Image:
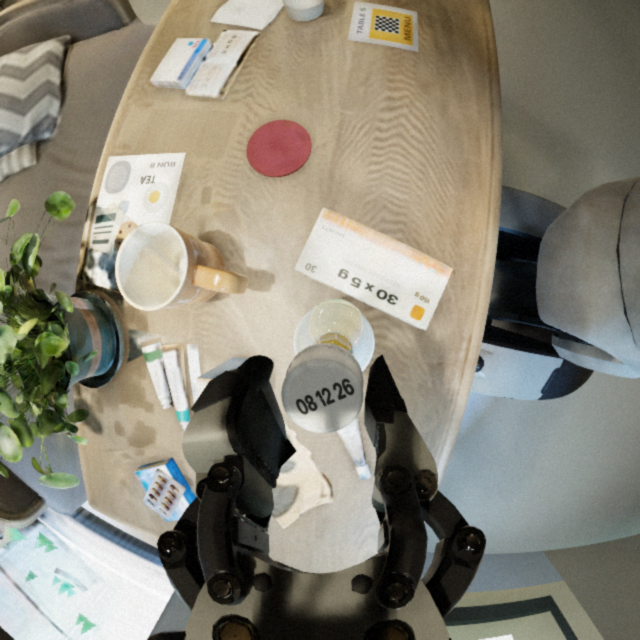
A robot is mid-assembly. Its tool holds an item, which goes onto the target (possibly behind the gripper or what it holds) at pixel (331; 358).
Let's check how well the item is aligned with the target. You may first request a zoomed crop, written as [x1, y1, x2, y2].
[240, 280, 400, 440]
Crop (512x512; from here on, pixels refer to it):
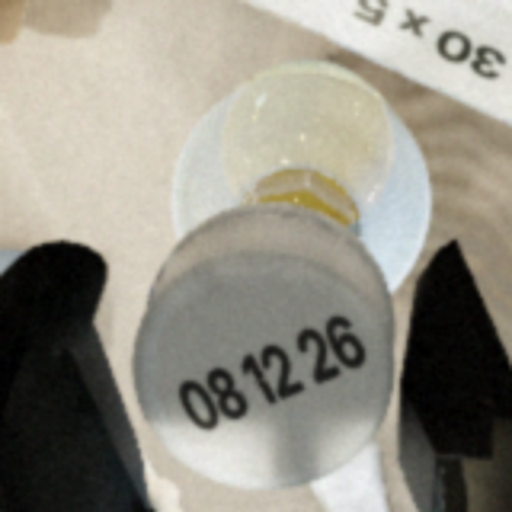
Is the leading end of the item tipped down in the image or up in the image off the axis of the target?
Up
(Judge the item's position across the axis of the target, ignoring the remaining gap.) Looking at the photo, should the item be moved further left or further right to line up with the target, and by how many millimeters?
Further right, 1 mm
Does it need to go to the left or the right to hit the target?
right
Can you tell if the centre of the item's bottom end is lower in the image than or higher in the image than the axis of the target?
Higher
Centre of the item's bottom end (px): (271, 317)
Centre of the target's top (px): (292, 251)
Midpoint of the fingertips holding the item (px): (269, 294)
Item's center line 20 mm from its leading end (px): (262, 375)
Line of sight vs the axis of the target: 12°
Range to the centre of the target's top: 19.3 cm
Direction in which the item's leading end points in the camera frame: [0.07, -0.15, 0.99]
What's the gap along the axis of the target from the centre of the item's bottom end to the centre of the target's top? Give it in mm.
Unclear from nearly end-on: roughly 55 to 75 mm. A side view would settle it.
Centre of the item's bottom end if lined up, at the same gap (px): (282, 340)
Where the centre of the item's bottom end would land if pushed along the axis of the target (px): (285, 235)
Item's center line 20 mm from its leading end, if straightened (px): (263, 364)
